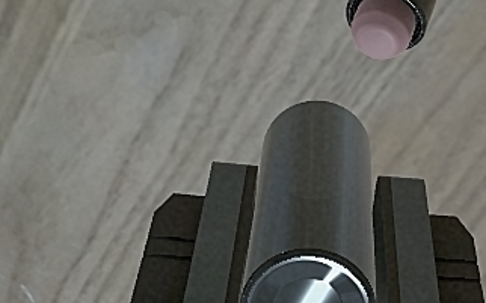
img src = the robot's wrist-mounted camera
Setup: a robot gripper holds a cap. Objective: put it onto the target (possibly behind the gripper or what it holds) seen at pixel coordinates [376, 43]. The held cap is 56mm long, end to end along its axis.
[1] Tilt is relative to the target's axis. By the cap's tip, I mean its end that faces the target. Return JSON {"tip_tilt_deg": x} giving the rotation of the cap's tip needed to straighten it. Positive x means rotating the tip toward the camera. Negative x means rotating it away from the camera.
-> {"tip_tilt_deg": 27.6}
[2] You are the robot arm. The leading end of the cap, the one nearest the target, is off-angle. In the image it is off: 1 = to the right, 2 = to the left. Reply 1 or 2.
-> 2
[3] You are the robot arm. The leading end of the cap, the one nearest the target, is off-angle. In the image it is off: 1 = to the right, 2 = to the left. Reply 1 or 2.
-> 2
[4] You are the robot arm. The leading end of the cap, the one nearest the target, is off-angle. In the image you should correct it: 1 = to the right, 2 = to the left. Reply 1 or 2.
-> 1
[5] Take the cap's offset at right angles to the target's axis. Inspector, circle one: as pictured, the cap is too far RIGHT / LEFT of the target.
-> Left
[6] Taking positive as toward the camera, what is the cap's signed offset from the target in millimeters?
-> -2.5 mm
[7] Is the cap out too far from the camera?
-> Yes
